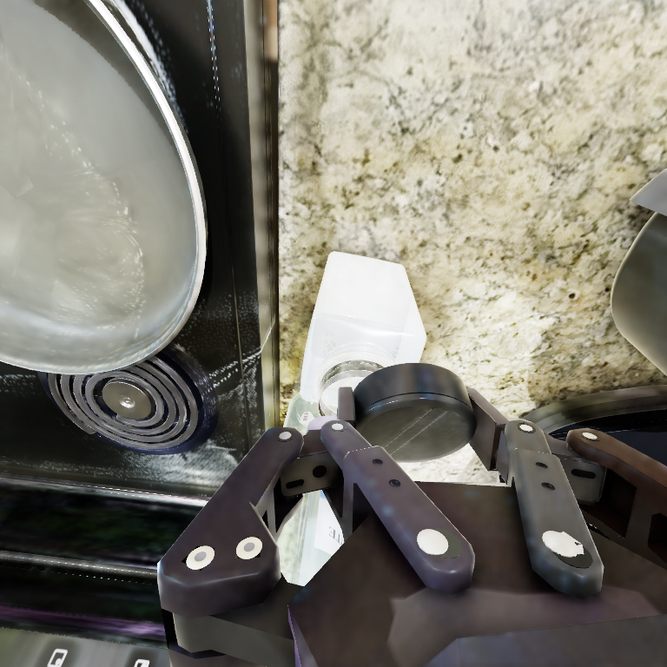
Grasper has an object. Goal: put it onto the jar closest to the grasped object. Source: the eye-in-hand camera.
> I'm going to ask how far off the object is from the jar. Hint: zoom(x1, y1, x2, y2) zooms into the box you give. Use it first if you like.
zoom(230, 220, 520, 510)
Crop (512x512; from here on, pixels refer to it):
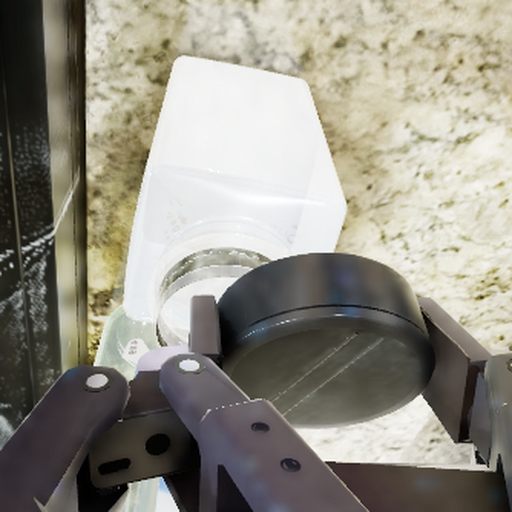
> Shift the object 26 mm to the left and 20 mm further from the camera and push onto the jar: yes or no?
No. Tilt the object's back end 12° nearer to the camera, pivoting on its leading end. Then make that move, and guide it straight on.
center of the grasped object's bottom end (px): [312, 317]
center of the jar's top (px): [226, 333]
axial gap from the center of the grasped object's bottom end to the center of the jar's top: 17 mm
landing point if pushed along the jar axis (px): [305, 279]
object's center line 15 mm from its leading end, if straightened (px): [319, 358]
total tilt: 12°
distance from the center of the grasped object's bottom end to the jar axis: 33 mm
